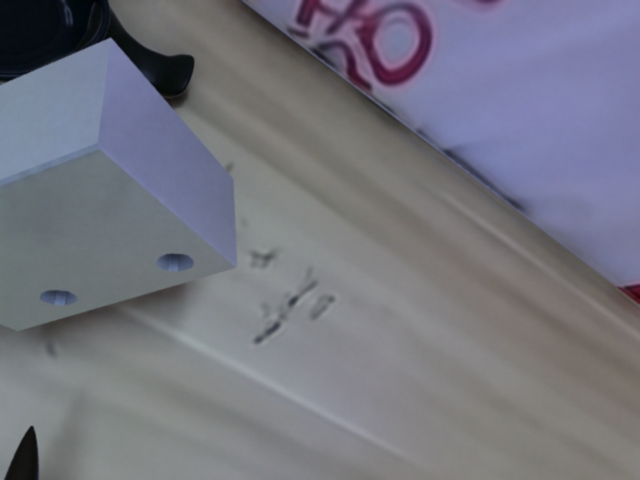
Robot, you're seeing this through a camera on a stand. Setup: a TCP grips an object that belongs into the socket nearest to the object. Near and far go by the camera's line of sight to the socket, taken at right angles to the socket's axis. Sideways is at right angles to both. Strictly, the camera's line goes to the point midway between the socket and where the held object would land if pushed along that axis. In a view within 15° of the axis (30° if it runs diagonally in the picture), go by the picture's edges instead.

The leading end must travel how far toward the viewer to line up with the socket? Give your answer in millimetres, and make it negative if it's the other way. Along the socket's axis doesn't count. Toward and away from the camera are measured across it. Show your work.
Leading end at (32,426), socket at (58,297)
Gap along the axis ≈ 31.4 mm
Pushed straight in, it lands at (52,292)
Its miss has a component of 4.9 px toward the viewer
Scale that way ≈ 1.79 px/mm
Offset = 4.9 / 1.79 = 2.7 mm
Answer: -2.7

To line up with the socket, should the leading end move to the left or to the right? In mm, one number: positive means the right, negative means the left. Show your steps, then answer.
Leading end at (32,426), socket at (58,297)
Gap along the axis ≈ 31.4 mm
Pushed straight in, it lands at (52,292)
Its miss has a component of 6.7 px to the left
Scale that way ≈ 4.54 px/mm
Offset = 6.7 / 4.54 = 1.5 mm
Answer: +1.5

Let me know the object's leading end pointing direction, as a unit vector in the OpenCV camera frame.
[-0.09, -0.84, 0.54]

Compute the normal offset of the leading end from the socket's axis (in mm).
3.1 mm
